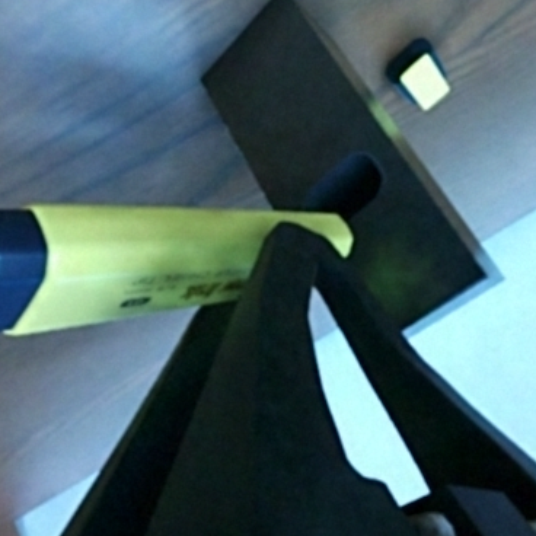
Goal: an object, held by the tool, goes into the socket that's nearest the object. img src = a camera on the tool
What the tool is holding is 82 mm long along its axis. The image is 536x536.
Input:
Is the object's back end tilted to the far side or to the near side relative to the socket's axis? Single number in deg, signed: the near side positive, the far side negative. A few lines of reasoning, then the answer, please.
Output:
If it were straight, the object would be seen about 30° from end-on
It's seen about 34° from end-on
Its back end leans 34 - 30 = 4° to the far side, so its leading end points to the near side
So: -4
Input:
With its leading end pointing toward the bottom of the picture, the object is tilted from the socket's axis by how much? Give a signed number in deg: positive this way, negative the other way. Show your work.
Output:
Leading end at (316, 251)
50 mm back along its center line: (165, 262)
If it were straight, that would be at (181, 232)
The difference has a component of 34.0 px toward the bottom of the picture
At about 5.4 px/mm, that's 34.0 / 5.4 = 6.3 mm
Its back end leans asin(6.3 / 50) = 7° that way, so its leading end points toward the top of the picture
So: -7
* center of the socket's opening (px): (342, 193)
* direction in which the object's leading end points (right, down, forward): [0.56, -0.05, 0.83]
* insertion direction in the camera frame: [0.49, 0.05, 0.87]
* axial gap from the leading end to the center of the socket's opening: 11.5 mm
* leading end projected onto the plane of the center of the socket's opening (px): (335, 253)
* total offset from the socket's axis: 18.2 mm
